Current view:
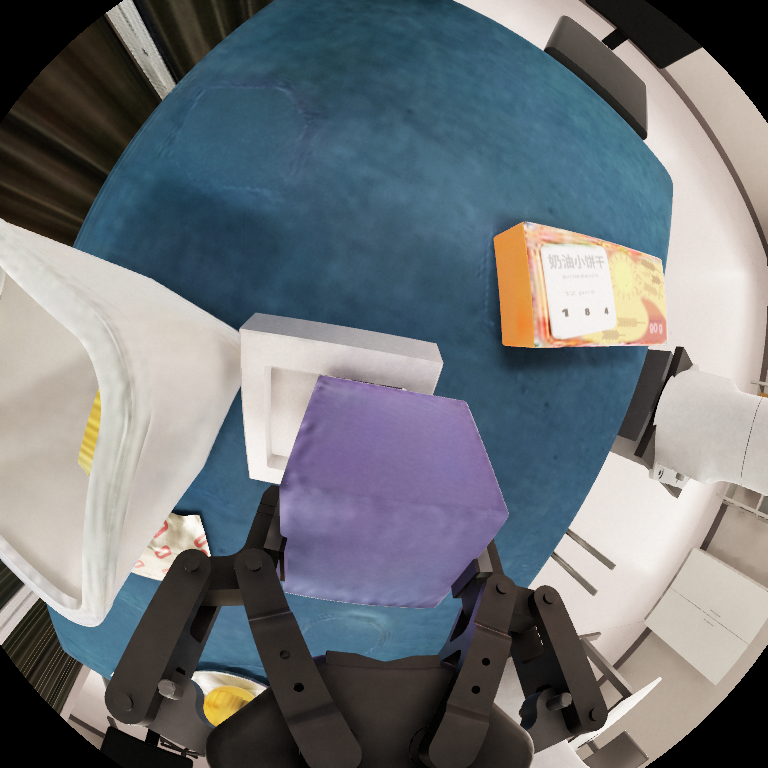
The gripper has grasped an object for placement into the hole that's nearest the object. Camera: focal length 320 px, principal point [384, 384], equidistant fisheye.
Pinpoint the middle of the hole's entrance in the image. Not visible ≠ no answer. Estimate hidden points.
[327, 434]
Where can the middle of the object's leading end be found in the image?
[379, 447]
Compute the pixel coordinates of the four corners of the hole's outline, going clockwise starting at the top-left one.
[264, 364], [407, 389], [378, 485], [267, 467]
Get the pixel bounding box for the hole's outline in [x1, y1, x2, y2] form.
[264, 364, 407, 485]
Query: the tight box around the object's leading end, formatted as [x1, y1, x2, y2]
[308, 372, 467, 501]
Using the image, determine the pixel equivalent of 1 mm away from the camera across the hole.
1.4
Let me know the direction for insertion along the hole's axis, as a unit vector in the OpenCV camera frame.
[-0.01, -0.53, 0.85]
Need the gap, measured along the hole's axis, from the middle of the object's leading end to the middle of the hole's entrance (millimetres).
11.3 mm
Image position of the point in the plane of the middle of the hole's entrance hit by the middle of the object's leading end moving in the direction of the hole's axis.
[380, 433]
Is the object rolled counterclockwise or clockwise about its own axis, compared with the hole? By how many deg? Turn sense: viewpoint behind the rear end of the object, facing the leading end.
clockwise, 1°
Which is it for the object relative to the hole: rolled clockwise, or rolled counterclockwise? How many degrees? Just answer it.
clockwise, 1°
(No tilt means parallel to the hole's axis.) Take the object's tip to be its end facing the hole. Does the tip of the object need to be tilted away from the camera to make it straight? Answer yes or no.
no
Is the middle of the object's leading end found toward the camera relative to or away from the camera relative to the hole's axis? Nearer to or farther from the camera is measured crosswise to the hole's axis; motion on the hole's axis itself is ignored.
toward
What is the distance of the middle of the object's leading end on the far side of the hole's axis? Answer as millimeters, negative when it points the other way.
-4.6
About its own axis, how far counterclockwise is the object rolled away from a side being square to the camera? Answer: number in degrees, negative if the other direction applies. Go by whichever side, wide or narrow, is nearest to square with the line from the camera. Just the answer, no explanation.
-11
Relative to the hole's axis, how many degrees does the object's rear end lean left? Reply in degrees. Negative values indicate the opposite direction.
+1
